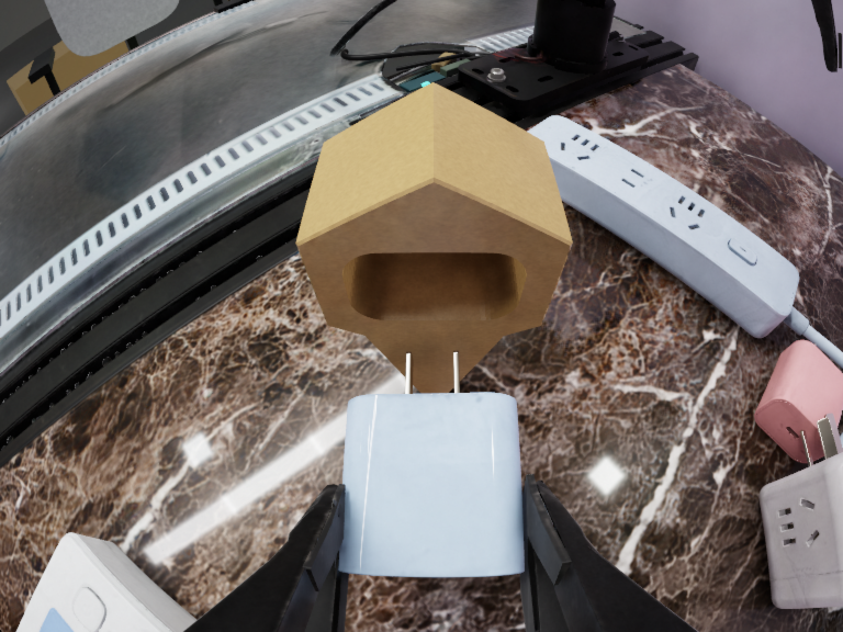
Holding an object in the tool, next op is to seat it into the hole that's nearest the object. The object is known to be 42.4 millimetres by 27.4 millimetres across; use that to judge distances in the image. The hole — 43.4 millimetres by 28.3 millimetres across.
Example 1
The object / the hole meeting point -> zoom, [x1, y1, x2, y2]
[170, 140, 660, 630]
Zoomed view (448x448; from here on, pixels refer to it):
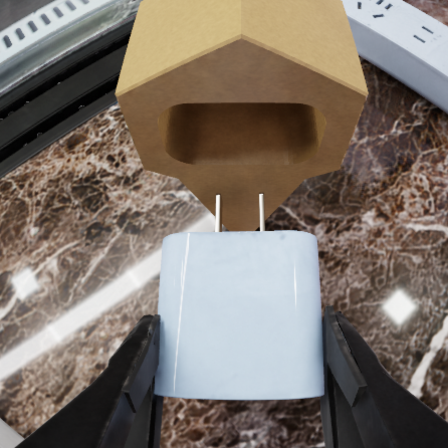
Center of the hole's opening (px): x=241, y=137
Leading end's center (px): x=240, y=196
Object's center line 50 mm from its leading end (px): x=239, y=367
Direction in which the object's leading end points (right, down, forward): [0.01, -0.87, 0.49]
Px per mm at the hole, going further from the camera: 2.2
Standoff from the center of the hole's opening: 7.0 mm
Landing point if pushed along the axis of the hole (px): x=240, y=175
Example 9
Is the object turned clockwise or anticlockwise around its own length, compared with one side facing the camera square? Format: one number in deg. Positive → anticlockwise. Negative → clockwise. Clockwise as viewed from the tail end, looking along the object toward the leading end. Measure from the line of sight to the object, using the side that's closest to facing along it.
3
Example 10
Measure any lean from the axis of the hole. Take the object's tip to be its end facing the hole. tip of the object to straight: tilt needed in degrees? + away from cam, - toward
+2°
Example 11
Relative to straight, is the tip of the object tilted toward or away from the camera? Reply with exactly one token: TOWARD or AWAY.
TOWARD
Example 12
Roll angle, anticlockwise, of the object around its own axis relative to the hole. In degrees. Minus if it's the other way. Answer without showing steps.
3
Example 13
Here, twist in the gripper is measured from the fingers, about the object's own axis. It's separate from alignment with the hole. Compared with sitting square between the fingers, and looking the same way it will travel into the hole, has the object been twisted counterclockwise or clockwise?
counterclockwise
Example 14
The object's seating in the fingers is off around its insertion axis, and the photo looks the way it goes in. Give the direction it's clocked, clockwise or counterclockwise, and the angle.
counterclockwise, 4°
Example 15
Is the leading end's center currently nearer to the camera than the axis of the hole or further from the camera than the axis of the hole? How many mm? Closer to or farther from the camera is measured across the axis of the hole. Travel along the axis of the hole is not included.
Further, 20.6 mm
